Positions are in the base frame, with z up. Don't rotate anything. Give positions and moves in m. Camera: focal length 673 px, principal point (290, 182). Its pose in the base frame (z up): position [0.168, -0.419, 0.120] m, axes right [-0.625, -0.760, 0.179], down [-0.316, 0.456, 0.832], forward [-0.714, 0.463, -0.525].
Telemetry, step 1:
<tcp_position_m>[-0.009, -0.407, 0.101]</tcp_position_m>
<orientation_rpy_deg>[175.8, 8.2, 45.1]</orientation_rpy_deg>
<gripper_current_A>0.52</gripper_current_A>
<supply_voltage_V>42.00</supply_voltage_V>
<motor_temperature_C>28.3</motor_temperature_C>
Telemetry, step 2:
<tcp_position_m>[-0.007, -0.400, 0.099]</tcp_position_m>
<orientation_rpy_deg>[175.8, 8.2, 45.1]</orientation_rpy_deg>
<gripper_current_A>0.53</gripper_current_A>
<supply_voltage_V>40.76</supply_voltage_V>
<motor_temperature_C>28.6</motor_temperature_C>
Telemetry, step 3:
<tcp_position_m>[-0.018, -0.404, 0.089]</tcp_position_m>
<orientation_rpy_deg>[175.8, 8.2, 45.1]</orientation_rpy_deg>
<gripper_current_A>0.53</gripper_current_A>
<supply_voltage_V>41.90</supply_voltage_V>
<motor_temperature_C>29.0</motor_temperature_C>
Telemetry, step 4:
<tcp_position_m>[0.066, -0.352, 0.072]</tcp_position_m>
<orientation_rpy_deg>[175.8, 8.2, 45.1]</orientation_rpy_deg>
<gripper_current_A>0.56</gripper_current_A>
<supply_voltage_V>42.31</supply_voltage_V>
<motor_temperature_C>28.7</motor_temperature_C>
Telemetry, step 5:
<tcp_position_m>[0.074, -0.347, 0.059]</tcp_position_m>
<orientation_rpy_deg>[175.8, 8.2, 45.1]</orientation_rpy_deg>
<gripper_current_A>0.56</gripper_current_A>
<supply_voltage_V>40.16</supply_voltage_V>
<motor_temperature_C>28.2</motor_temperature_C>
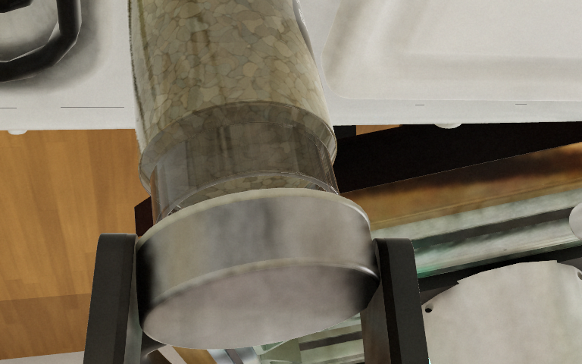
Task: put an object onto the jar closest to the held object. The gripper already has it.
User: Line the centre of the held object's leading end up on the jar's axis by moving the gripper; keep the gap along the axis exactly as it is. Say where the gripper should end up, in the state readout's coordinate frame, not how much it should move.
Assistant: [0.070, -0.344, 0.059]
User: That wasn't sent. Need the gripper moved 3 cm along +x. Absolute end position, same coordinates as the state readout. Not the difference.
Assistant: [0.104, -0.347, 0.059]
